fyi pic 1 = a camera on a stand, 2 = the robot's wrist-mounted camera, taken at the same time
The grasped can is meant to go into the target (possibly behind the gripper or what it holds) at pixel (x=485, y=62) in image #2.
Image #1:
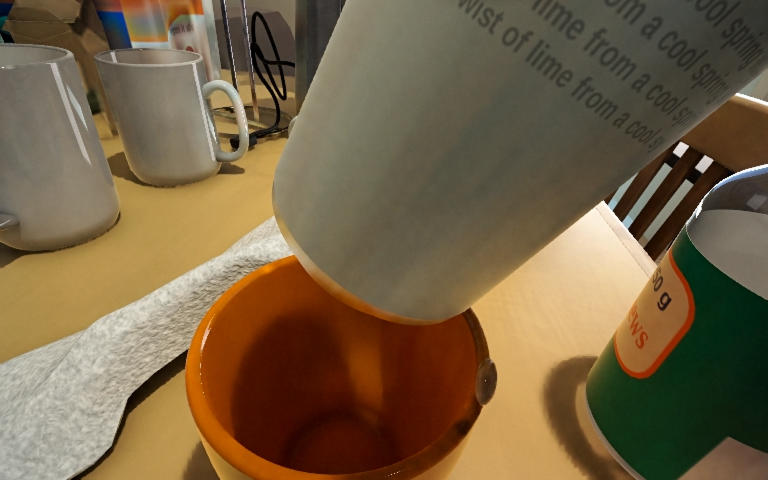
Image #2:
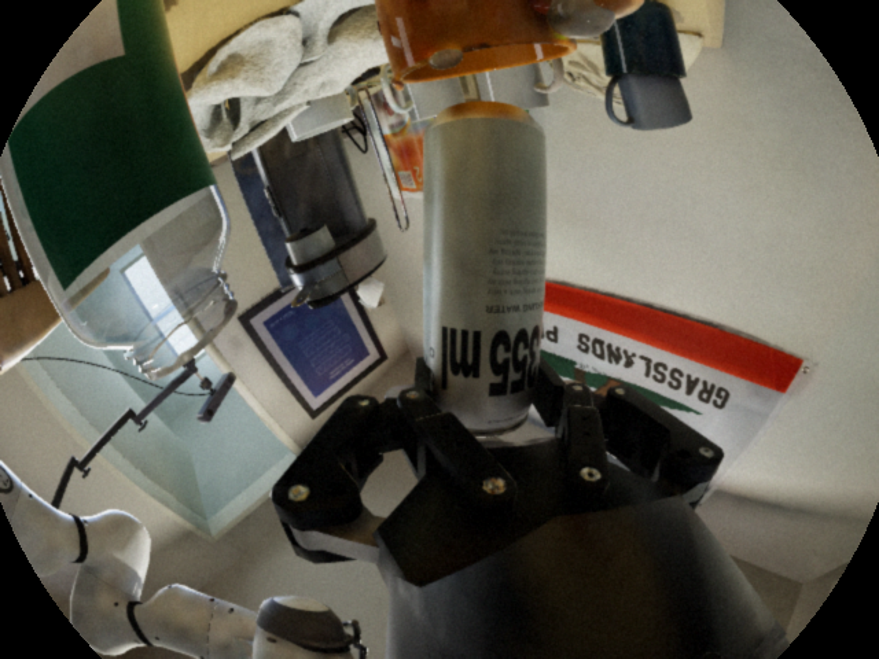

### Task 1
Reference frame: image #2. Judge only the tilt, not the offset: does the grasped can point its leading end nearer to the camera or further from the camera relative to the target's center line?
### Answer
further
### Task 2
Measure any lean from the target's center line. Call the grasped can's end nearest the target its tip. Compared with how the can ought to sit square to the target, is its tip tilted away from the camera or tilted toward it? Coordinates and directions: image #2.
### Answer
Away from the camera
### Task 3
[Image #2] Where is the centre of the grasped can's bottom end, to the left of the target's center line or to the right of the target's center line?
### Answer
left
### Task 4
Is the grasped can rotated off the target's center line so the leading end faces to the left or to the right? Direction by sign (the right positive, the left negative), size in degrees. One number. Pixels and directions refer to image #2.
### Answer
10
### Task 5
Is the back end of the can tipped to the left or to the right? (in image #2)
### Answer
left
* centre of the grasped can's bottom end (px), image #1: (369, 242)
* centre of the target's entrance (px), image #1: (345, 330)
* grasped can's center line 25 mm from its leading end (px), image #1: (421, 173)
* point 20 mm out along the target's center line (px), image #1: (347, 279)
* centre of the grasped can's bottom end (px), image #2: (484, 119)
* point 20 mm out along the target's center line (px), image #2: (495, 99)
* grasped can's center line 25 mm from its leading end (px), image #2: (485, 166)
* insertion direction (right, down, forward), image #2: [-0.26, -0.77, -0.58]
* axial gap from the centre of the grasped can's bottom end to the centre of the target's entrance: 28.7 mm
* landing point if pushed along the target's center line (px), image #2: (469, 65)
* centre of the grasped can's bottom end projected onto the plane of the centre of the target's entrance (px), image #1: (364, 317)
